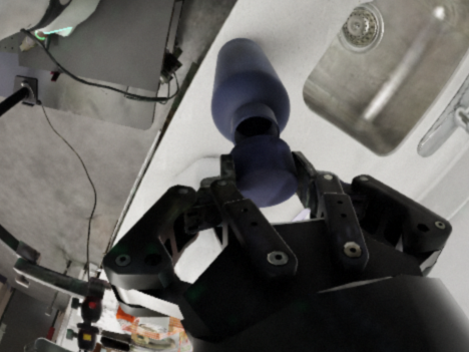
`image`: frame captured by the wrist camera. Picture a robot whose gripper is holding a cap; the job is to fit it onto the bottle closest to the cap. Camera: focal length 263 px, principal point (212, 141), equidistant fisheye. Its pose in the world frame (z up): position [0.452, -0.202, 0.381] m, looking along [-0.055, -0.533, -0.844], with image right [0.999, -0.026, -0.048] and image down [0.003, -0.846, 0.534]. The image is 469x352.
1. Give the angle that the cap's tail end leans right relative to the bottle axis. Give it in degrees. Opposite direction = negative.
0
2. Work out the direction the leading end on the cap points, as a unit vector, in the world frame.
[-0.06, 0.22, -0.97]
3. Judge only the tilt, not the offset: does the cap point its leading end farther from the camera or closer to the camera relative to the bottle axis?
Closer
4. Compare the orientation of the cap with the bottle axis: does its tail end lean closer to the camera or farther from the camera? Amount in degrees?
13 deg farther
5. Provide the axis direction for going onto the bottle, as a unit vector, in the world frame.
[0.00, 0.00, -1.00]
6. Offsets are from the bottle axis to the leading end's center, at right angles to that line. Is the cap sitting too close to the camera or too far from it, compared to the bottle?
Too far
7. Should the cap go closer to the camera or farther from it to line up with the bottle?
Closer
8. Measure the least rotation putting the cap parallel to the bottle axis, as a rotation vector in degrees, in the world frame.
[-13, -3, 0]
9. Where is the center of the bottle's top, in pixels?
(255, 135)
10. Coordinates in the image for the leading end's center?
(259, 157)
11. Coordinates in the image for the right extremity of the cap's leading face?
(290, 151)
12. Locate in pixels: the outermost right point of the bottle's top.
(280, 131)
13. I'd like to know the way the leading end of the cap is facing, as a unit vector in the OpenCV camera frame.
[-0.02, -0.71, 0.71]
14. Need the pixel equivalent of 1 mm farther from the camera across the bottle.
1.1
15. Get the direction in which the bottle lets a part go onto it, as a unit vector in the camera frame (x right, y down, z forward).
[0.05, -0.53, 0.84]
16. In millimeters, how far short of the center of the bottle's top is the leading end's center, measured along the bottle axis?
24.9 mm
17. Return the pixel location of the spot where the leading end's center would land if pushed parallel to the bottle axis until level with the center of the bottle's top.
(256, 137)
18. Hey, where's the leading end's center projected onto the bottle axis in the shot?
(259, 155)
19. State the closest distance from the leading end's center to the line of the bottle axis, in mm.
1.6
